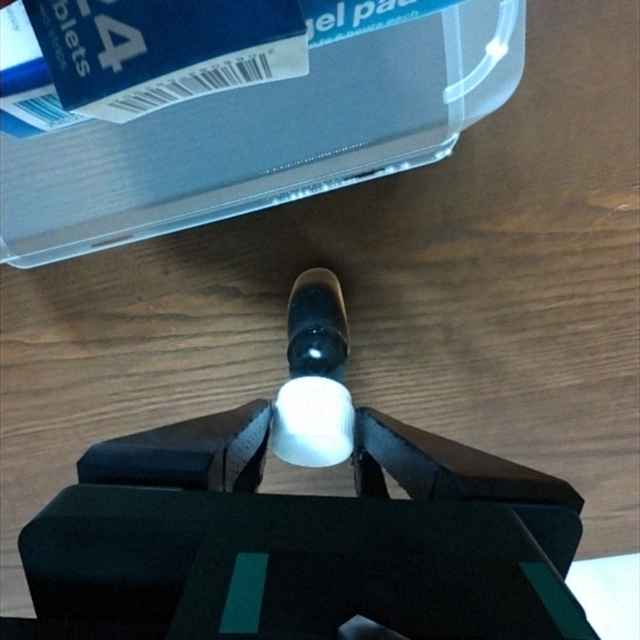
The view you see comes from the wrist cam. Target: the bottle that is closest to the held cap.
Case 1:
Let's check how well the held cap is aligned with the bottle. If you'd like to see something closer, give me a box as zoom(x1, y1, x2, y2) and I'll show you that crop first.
zoom(200, 310, 370, 480)
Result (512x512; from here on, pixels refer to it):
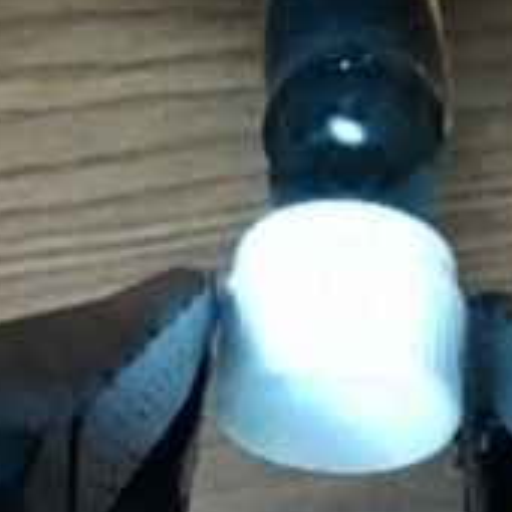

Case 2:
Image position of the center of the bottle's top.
(352, 182)

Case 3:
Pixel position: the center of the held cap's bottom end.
(345, 266)

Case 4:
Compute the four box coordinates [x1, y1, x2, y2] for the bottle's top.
[267, 105, 436, 253]

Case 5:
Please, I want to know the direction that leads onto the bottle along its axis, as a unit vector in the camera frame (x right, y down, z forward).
[0.02, -0.34, 0.94]

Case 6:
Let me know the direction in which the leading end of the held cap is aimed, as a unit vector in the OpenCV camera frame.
[0.04, -0.68, 0.73]

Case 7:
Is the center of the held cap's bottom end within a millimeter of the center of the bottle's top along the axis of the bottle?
no

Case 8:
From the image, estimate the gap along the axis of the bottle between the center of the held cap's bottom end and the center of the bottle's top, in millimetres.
14.0

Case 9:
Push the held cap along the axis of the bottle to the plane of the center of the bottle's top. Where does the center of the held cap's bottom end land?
(348, 211)

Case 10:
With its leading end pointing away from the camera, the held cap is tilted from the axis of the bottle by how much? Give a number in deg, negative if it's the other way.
-23

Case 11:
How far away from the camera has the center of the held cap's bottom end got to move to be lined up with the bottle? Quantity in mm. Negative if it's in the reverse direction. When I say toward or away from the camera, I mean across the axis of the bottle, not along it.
-4.9
